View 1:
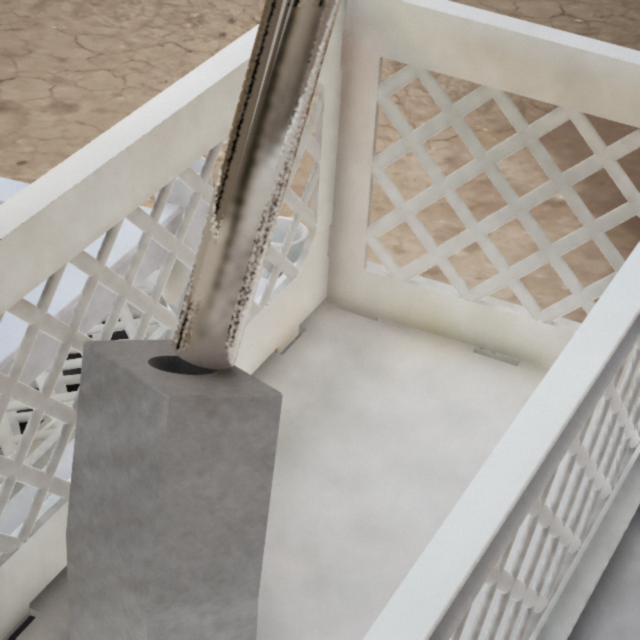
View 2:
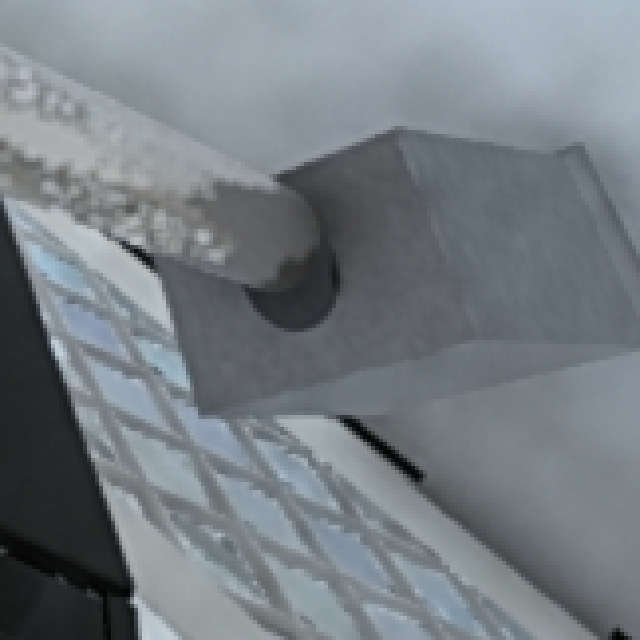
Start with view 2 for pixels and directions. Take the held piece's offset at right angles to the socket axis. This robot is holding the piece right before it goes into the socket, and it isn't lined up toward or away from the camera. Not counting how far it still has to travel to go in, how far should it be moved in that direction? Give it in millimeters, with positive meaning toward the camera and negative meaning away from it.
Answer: +1.1 mm
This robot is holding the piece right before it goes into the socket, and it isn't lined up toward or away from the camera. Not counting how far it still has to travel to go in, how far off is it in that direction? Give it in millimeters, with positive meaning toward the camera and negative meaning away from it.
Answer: -1.1 mm
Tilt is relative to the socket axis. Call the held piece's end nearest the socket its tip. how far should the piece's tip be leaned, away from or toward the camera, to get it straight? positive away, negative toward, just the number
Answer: -12.1°
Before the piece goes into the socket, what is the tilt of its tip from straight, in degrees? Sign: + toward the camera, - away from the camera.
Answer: -12.1°
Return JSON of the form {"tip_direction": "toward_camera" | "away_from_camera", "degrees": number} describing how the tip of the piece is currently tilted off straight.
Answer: {"tip_direction": "away_from_camera", "degrees": 12.1}
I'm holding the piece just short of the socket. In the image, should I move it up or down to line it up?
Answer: down
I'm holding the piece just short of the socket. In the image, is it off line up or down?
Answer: up
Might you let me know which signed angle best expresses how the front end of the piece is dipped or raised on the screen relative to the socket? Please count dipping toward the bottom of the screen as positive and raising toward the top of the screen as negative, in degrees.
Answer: +7.0°
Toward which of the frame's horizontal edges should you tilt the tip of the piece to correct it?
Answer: Toward the top edge
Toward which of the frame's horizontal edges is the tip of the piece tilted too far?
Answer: Toward the bottom edge
